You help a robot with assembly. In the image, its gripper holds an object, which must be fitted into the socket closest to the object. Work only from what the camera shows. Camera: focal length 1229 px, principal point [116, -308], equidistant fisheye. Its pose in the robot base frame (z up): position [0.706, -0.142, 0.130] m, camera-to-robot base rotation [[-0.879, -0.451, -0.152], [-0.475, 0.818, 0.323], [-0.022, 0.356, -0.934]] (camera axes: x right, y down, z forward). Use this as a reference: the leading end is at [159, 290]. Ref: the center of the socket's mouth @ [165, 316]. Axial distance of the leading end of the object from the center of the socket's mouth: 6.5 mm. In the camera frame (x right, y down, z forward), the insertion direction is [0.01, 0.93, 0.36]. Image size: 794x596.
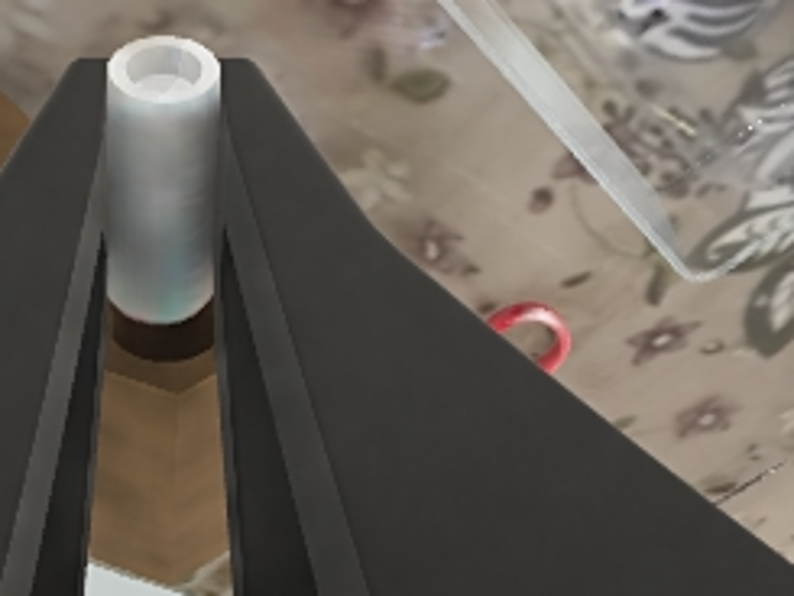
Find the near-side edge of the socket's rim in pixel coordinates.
[164, 362]
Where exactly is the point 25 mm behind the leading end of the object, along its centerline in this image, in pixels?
[163, 97]
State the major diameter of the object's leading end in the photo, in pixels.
111 px
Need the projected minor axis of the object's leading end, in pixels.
80 px
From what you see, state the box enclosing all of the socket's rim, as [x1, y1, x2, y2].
[104, 273, 226, 362]
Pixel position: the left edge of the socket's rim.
[104, 315]
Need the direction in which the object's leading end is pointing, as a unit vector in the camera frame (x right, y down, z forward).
[0.01, 0.94, 0.35]
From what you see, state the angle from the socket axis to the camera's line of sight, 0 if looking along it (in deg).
40.0 deg
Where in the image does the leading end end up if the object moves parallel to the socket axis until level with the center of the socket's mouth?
[158, 330]
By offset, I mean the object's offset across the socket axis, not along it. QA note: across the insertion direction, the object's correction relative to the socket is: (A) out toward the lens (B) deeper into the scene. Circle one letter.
B
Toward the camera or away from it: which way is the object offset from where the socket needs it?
Toward
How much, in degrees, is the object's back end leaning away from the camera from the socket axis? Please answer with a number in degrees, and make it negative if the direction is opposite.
0.3
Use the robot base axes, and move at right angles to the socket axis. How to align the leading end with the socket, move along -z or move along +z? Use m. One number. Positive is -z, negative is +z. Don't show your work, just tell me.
0.0020
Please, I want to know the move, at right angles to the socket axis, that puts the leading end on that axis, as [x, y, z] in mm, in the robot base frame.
[-0.6, -0.4, -2.0]
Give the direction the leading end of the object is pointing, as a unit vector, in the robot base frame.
[-0.48, 0.88, 0.01]
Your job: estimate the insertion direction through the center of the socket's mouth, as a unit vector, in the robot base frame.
[-0.49, 0.87, 0.00]
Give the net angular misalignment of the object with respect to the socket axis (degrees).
0.5 deg
